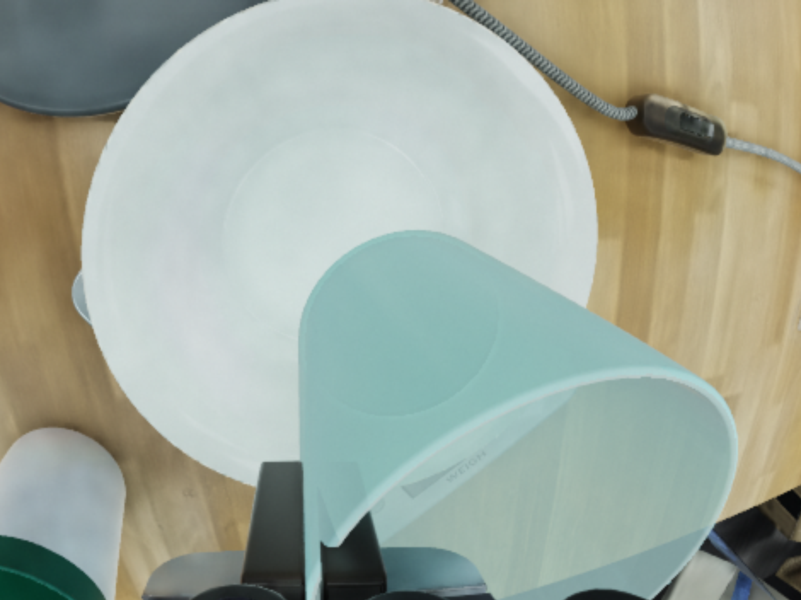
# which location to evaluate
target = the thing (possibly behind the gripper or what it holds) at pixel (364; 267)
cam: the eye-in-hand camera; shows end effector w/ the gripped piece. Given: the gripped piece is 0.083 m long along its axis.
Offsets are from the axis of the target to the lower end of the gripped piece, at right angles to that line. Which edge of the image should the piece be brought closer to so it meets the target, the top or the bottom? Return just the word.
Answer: top
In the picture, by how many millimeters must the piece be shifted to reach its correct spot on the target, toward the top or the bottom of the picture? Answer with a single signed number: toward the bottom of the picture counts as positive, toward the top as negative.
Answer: -13.8 mm
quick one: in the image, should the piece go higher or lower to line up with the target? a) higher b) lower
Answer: a
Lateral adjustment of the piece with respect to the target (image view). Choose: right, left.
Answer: Left
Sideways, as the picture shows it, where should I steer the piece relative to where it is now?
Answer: Further left
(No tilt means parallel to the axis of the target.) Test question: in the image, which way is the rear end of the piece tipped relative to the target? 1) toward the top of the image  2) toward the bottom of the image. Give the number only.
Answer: 2
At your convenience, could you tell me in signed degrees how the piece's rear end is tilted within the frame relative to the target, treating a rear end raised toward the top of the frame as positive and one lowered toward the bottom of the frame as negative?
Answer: -8°
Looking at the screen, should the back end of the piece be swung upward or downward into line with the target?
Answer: upward
